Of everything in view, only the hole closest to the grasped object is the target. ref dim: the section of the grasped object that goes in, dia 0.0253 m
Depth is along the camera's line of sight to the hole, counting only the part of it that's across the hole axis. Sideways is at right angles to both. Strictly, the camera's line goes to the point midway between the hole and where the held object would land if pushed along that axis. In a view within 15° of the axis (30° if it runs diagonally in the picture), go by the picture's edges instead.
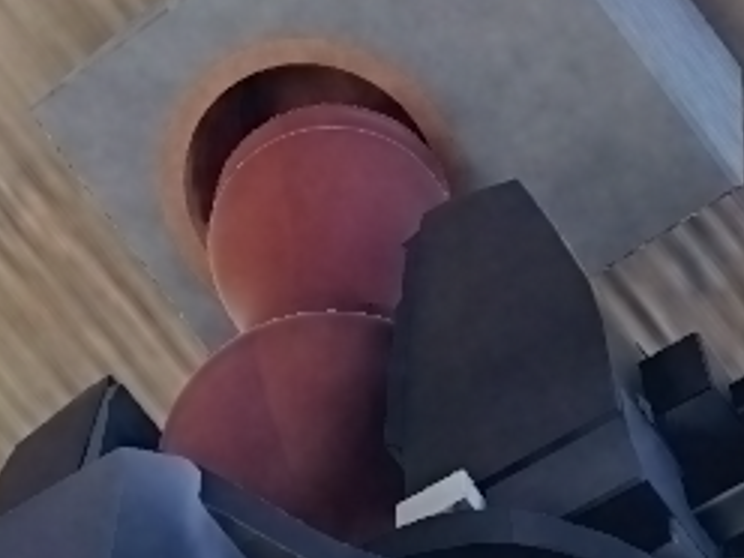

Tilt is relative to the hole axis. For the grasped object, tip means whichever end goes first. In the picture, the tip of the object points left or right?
left
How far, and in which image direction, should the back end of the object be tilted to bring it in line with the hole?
14° to the left
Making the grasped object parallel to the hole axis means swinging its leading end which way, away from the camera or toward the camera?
away
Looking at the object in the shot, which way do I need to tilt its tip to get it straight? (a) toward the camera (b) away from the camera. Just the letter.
b
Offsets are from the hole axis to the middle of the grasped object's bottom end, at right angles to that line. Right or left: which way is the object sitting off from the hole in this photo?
right
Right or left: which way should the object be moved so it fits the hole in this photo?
left
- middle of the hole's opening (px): (310, 189)
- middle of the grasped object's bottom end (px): (332, 207)
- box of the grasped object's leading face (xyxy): [215, 100, 450, 310]
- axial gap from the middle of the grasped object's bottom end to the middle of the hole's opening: 0.0044 m
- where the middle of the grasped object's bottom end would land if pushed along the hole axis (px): (340, 194)
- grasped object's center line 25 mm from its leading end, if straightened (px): (280, 297)
